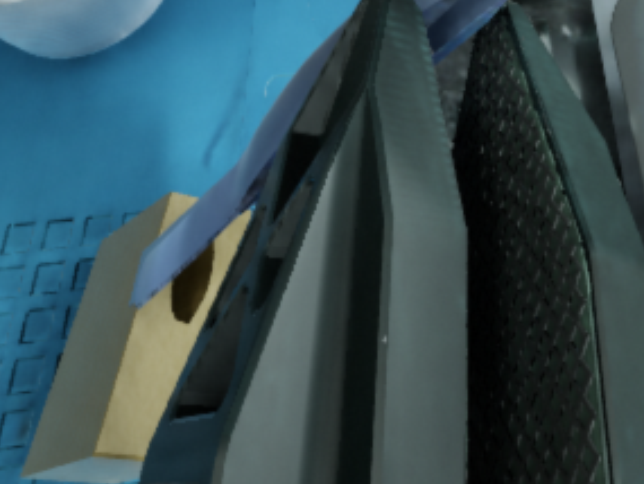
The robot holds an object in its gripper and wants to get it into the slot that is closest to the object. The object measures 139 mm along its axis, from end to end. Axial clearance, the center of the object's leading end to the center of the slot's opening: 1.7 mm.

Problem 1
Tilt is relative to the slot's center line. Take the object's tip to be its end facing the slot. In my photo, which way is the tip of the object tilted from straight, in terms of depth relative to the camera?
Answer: Toward the camera

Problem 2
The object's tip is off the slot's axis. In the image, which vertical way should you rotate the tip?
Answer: Up

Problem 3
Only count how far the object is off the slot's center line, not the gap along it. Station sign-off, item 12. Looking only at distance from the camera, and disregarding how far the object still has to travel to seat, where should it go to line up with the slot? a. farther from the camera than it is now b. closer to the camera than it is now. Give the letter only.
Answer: a
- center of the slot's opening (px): (193, 272)
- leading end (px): (139, 279)
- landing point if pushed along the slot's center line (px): (135, 281)
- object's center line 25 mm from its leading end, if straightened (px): (199, 243)
